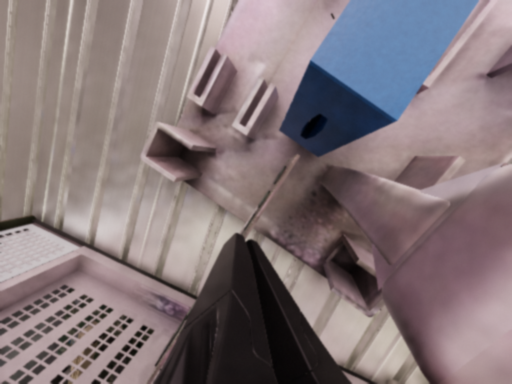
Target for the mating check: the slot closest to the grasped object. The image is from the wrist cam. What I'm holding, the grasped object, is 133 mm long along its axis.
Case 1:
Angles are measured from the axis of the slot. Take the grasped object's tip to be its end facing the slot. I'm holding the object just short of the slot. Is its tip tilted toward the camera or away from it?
Toward the camera.
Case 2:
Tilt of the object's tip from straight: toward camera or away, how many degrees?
Toward, 3.1°
